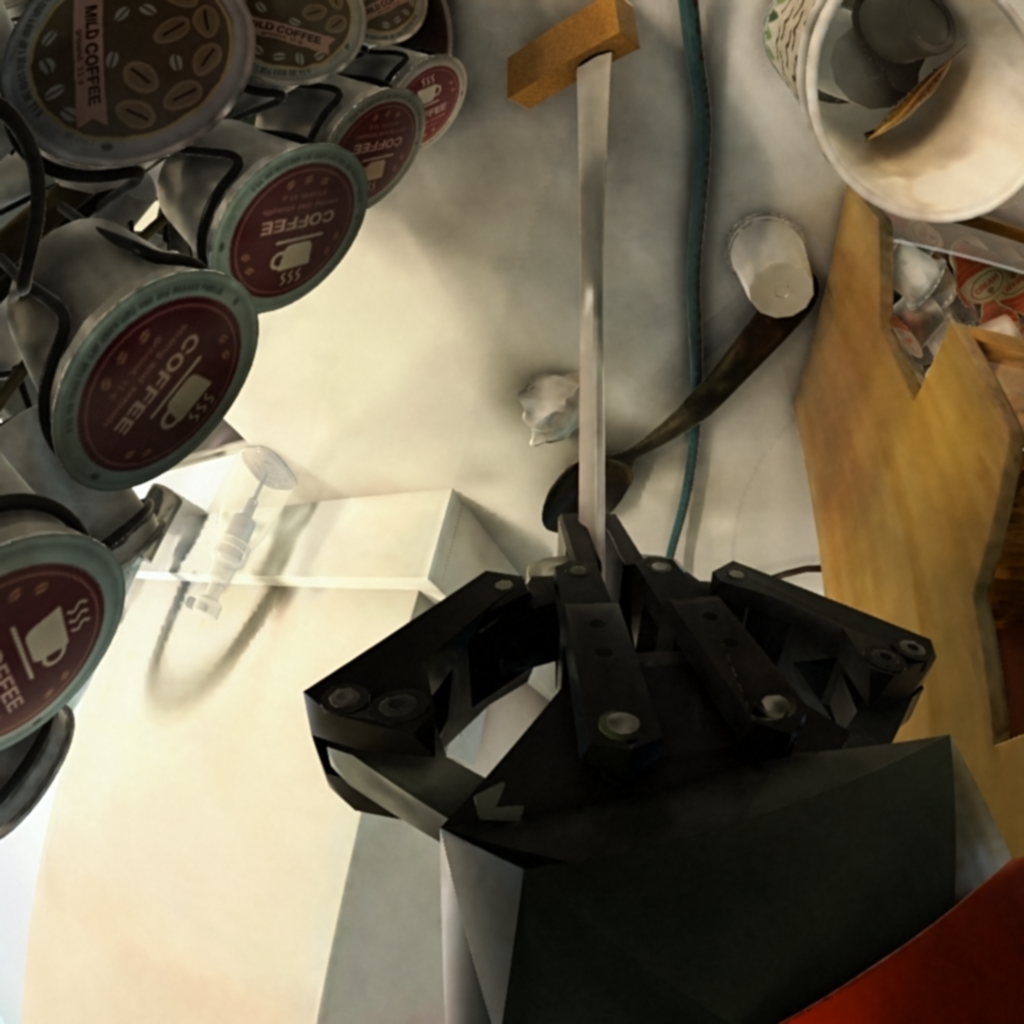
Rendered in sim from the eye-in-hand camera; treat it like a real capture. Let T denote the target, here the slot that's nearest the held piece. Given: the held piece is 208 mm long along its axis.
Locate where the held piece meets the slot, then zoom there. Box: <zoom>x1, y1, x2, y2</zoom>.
<zoom>510, 0, 660, 150</zoom>
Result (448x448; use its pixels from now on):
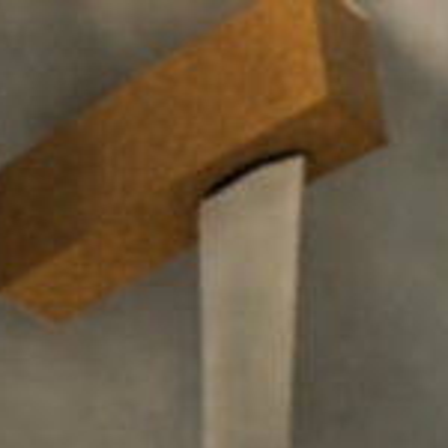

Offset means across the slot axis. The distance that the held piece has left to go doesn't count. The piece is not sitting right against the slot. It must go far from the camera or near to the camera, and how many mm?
Far from the camera, by 1.6 mm.

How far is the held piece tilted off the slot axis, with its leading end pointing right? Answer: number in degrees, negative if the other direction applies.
1

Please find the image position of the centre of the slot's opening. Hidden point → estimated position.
(249, 177)

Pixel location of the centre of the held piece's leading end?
(248, 177)

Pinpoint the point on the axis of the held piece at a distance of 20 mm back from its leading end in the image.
(257, 291)

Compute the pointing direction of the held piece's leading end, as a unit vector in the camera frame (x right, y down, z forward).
[0.01, -1.00, -0.09]

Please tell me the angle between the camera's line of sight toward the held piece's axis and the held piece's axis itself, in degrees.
46

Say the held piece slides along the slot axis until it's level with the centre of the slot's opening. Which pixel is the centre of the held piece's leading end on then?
(247, 169)

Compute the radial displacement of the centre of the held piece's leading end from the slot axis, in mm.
1.6
